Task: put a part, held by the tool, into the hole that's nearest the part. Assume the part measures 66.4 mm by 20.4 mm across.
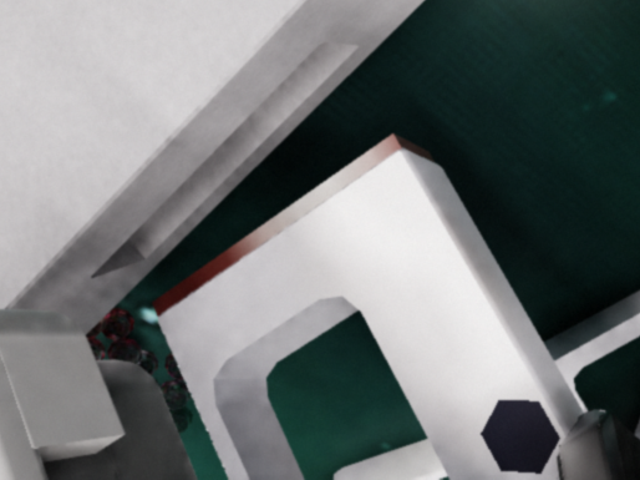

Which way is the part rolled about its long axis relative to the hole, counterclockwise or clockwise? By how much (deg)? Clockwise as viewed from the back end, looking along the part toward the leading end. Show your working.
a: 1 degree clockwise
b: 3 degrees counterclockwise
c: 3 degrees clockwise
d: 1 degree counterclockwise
Across its leading end, its midline runs from (178,304) to (411,142)
Matched to the hole, that would run from (182,304) to (408,141)
So it's rolled about 3° clockwise
=> c
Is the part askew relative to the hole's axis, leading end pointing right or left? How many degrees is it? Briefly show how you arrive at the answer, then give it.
Leading end at (289,227)
50 mm back along its center line: (396,443)
If it were straight, that would be at (443,409)
The difference has a component of 56.5 px left
At about 5.0 px/mm, that's 56.5 / 5.0 = 11.3 mm
Its back end leans asin(11.3 / 50) = 13° that way, so its leading end points right
=> right, 13 degrees
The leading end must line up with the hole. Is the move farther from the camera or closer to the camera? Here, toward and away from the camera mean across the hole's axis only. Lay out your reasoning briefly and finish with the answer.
Leading end at (289,227), hole at (224,162)
Gap along the axis ≈ 16.5 mm
Pushed straight in, it lands at (241,169)
Its miss has a component of 16.3 px farther from the camera
Scale that way ≈ 1.07 px/mm
Offset = 16.3 / 1.07 = 15.2 mm
=> closer
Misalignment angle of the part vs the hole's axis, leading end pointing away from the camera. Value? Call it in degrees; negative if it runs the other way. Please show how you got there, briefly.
If it were straight, the part would be seen about 82° from end-on
It's seen about 70° from end-on
Its back end leans 82 - 70 = 12° closer to the camera, so its leading end points farther from the camera
=> 12
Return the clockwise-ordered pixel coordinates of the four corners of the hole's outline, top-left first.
(322,41), (359,45), (145,259), (87,279)
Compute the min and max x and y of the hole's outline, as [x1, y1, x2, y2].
[87, 41, 359, 279]
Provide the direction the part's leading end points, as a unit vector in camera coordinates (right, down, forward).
[-0.44, -0.82, 0.36]
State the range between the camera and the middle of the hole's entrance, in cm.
18.6 cm
